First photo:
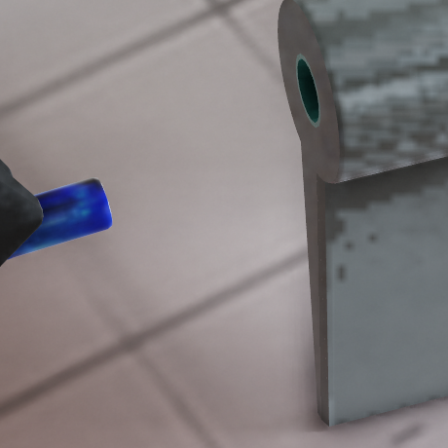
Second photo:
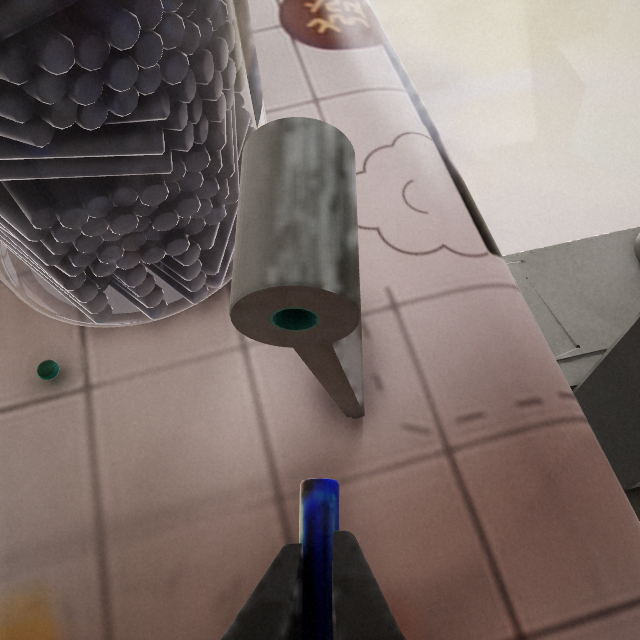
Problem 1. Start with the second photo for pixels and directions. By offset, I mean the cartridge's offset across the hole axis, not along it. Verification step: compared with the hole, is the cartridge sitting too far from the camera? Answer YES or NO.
YES

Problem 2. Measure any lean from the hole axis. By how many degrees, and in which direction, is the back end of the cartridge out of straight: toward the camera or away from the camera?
6.0°, away from the camera

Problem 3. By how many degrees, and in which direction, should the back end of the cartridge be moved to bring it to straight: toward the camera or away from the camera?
6.0°, toward the camera

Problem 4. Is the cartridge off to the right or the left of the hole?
It's off to the right.

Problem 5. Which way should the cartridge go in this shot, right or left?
It should go left.

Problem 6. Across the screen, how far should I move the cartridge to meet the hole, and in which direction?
5.2 mm to the left
